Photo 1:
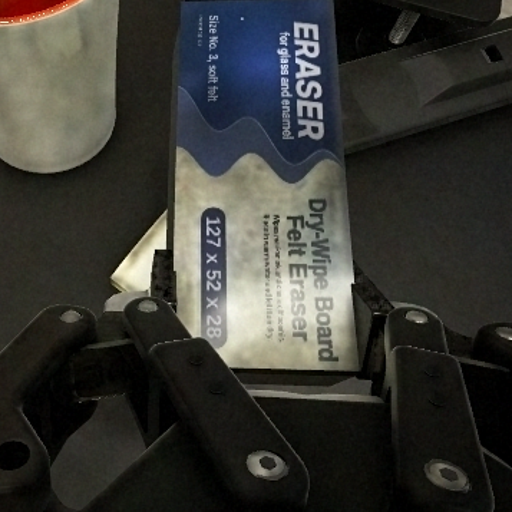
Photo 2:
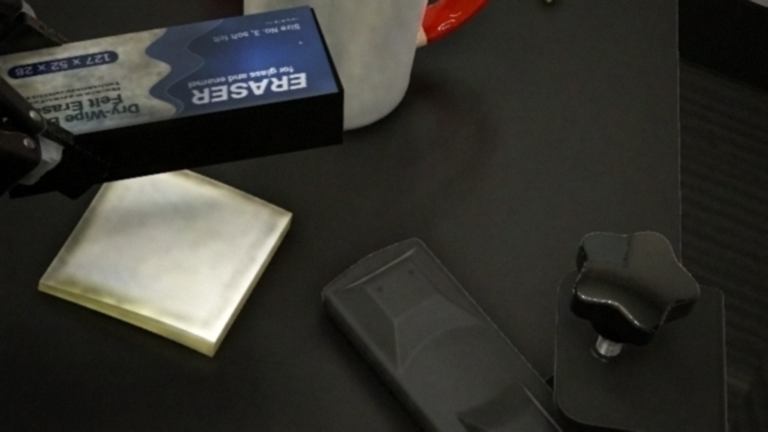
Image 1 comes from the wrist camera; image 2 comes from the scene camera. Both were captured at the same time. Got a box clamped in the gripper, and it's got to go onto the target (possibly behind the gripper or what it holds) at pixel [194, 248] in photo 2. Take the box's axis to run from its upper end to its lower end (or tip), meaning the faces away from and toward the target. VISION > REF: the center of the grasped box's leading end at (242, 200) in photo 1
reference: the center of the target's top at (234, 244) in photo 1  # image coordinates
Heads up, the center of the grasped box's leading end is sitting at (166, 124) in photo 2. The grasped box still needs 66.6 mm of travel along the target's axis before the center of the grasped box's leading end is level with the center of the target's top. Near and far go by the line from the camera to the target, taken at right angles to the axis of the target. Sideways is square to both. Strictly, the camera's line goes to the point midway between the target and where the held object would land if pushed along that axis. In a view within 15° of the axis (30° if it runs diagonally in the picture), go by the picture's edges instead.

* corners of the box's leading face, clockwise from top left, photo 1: (172, 51), (311, 50), (331, 388), (161, 381)
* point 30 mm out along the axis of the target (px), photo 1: (245, 216)
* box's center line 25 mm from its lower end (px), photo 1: (251, 169)
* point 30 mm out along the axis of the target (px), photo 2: (197, 199)
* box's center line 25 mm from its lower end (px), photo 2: (161, 76)
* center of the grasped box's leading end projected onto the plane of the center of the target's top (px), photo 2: (160, 236)
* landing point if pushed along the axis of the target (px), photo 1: (217, 268)
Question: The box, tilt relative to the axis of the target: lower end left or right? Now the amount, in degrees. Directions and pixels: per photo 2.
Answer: right, 6 deg
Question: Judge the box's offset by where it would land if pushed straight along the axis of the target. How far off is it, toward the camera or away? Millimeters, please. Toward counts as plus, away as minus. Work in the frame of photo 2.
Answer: -5.3 mm
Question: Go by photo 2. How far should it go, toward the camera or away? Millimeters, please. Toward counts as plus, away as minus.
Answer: +5.3 mm
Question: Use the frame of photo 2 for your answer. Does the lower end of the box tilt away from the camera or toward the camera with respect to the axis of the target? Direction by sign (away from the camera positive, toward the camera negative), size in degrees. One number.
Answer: -3
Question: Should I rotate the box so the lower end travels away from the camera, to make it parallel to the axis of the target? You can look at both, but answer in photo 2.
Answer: yes
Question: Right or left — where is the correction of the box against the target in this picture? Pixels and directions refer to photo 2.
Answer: Right
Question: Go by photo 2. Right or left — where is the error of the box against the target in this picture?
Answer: Left
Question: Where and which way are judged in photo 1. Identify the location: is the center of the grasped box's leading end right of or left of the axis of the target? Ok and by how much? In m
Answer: left, 0.0033 m
